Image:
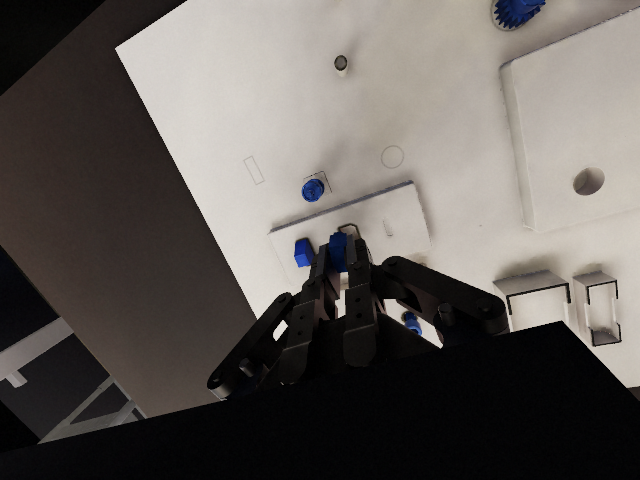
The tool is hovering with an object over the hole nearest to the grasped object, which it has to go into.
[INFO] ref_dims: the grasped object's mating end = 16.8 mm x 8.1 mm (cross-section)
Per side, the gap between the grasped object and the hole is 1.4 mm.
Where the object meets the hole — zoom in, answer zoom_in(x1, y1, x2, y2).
zoom_in(300, 200, 400, 300)
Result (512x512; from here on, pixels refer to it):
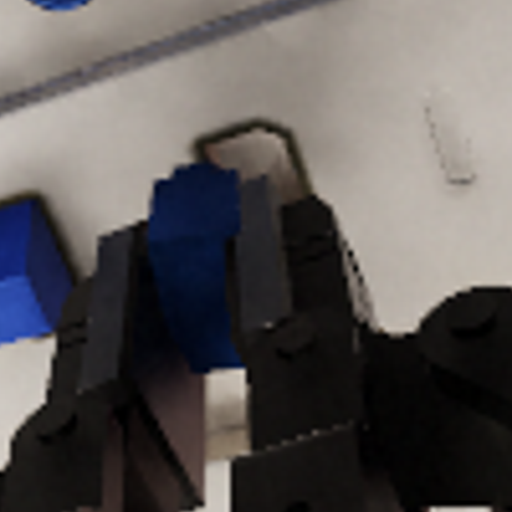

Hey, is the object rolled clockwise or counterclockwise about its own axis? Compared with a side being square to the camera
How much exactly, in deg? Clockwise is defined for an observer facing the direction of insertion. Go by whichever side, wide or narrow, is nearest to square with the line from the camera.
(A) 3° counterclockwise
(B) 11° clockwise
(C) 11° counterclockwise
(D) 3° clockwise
C

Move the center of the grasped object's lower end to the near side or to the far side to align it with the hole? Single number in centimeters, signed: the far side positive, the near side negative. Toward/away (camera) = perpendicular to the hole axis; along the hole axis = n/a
-0.18

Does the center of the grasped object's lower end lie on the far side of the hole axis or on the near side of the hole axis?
Far side

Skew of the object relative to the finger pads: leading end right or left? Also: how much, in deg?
0°

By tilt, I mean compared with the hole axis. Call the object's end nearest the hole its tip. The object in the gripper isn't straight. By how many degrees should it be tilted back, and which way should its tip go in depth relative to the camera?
6°, tip away from the camera

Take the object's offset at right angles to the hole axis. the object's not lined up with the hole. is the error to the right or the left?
to the left

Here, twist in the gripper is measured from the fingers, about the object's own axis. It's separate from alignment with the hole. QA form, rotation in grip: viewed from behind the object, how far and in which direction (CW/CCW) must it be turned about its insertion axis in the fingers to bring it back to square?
13° CCW

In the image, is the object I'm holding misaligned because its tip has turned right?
No

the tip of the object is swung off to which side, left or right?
left

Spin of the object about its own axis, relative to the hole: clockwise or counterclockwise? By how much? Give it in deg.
Clockwise, 10°

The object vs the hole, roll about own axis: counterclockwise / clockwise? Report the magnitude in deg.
Clockwise, 10°
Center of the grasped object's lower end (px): (209, 213)
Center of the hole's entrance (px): (261, 195)
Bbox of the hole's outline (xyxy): [204, 132, 313, 263]
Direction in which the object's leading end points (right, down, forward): [0.07, -0.46, 0.89]
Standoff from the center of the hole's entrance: 0.59 cm
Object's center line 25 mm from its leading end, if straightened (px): (194, 281)
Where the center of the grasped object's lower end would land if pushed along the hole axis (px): (212, 199)
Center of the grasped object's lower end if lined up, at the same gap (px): (260, 209)
